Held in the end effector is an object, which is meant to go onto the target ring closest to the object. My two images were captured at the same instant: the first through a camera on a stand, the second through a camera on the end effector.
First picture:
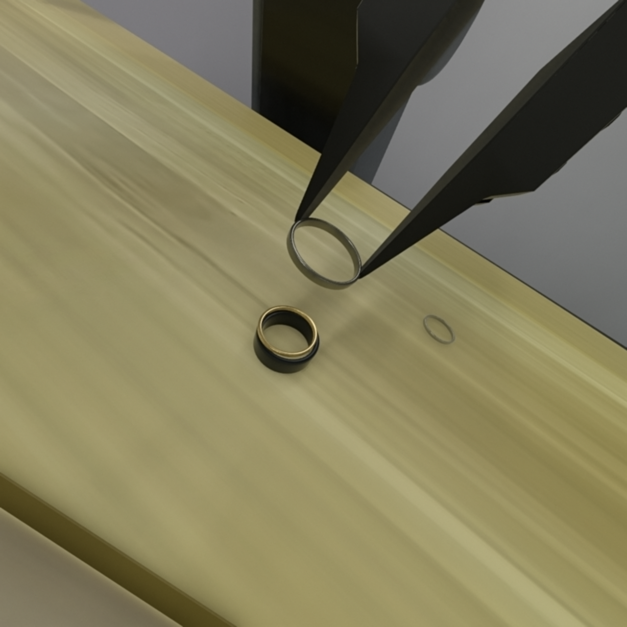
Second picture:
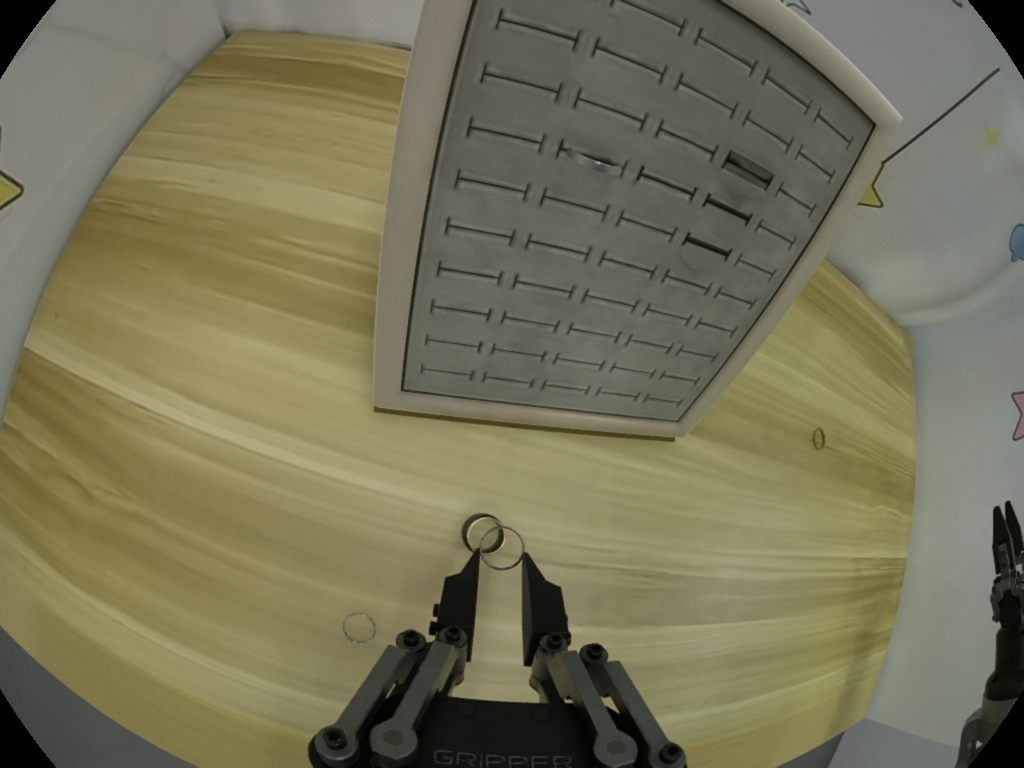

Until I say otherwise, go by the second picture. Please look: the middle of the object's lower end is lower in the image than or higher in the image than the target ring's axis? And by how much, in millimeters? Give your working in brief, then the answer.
Leading end at (502, 548), target ring at (487, 536)
Gap along the axis ≈ 32.0 mm
Pushed straight on, it lands at (486, 537)
Its miss has a component of 0.5 px toward the bottom of the picture
Scale that way ≈ 1.8 px/mm
Offset = 0.5 / 1.8 = 0.3 mm
Final answer: lower, 0.3 mm
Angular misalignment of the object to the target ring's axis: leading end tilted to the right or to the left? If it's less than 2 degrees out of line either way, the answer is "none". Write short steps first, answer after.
Leading end at (502, 548)
10 mm back along its center line: (503, 550)
If it were straight, that would be at (507, 552)
The difference has a component of 4.6 px to the left
At about 2.21 px/mm, that's 4.6 / 2.21 = 2.1 mm
Its rear end leans asin(2.1 / 10) = 12° that way, so its leading end points to the right
Final answer: right
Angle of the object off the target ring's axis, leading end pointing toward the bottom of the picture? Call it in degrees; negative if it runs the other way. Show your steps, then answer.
Leading end at (502, 548)
10 mm back along its center line: (503, 550)
If it were straight, that would be at (507, 552)
The difference has a component of 2.1 px toward the top of the picture
At about 2.18 px/mm, that's 2.1 / 2.18 = 1.0 mm
Its rear end leans asin(1.0 / 10) = 6° that way, so its leading end points toward the bottom of the picture
Final answer: 6
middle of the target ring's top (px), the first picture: (288, 328)
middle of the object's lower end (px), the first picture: (323, 255)
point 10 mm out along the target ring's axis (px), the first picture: (297, 310)
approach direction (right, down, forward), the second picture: [-0.28, 0.20, 0.94]
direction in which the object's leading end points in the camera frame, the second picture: [-0.07, 0.30, 0.95]
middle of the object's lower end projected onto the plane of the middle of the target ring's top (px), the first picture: (290, 327)
